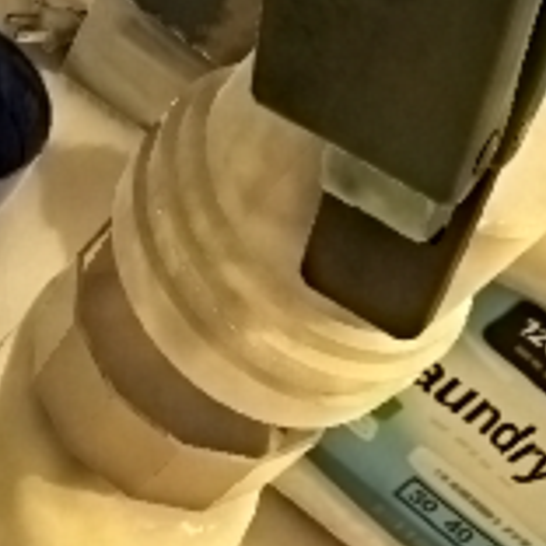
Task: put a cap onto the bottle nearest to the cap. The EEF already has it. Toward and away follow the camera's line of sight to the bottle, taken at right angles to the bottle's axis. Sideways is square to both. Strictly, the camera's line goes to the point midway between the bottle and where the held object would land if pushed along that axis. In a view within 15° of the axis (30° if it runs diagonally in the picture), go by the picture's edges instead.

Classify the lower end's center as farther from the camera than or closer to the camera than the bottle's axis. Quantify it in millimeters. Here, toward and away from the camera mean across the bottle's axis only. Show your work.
Lower end at (273, 263), bottle at (218, 322)
Gap along the axis ≈ 13.1 mm
Pushed straight on, it lands at (244, 297)
Its miss has a component of 36.3 px farther from the camera
Scale that way ≈ 3.37 px/mm
Offset = 36.3 / 3.37 = 10.8 mm
Answer: 10.8 mm farther
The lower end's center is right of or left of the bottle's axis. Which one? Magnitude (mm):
0.7 mm right
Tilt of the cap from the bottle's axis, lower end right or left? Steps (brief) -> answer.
Lower end at (273, 263)
10 mm back along its center line: (298, 239)
If it were straight, that would be at (297, 236)
The difference has a component of 2.8 px right
At about 4.95 px/mm, that's 2.8 / 4.95 = 0.6 mm
Its tail end leans asin(0.6 / 10) = 3° that way, so its lower end points left
Answer: left
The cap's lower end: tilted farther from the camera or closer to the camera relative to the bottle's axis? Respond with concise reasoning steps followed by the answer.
If it were straight, the cap would be seen about 48° from end-on
It's seen about 44° from end-on
Its tail end leans 48 - 44 = 4° closer to the camera, so its lower end points farther from the camera
Answer: farther
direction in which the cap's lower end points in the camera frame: [-0.30, 0.52, 0.80]
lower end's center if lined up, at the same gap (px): (247, 289)
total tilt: 5°
